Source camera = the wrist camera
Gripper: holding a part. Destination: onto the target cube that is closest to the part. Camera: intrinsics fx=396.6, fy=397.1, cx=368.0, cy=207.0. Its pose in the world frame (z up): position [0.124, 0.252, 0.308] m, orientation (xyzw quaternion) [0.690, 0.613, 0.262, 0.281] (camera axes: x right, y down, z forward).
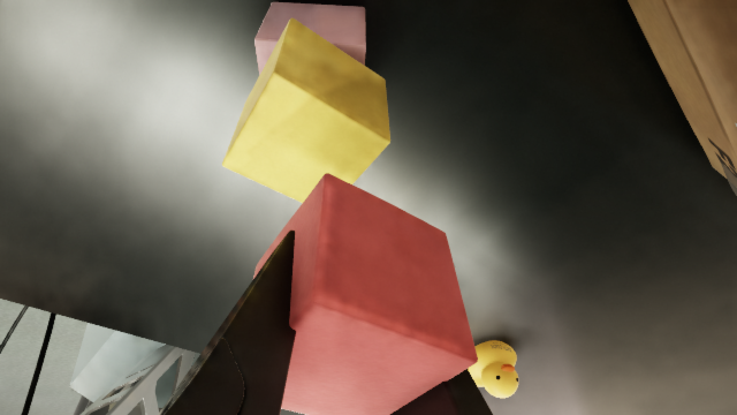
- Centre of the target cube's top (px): (304, 154)
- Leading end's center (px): (349, 247)
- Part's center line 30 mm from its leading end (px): (347, 356)
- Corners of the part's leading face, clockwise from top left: (325, 167), (447, 231), (366, 305), (255, 262)
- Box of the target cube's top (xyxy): [219, 71, 393, 215]
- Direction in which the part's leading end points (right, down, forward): [-0.03, -0.65, 0.76]
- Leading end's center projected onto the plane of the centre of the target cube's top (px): (350, 187)
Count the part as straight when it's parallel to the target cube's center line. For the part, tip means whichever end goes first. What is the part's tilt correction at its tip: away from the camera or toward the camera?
The tip needs 5° toward the camera.
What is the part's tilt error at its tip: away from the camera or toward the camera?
The tip is off by 5° away from the camera.
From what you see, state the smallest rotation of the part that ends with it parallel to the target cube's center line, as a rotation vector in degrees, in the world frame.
[1, 5, 0]
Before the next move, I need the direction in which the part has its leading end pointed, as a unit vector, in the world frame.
[0.08, -0.02, -1.00]
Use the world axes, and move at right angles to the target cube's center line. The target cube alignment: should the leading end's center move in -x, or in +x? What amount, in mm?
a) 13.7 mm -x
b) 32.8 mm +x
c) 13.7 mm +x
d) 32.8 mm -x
a
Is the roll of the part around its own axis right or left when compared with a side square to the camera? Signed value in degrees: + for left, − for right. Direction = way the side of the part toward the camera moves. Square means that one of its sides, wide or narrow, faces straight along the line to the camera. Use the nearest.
-32
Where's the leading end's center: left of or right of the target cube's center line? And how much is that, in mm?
Right, 14.0 mm
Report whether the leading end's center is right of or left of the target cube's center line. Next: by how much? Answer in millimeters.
Right, 14.0 mm
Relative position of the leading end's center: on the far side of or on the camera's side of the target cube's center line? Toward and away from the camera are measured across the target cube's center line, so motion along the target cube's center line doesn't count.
Far side
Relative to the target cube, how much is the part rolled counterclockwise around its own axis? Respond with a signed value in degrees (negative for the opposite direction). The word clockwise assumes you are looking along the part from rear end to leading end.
1
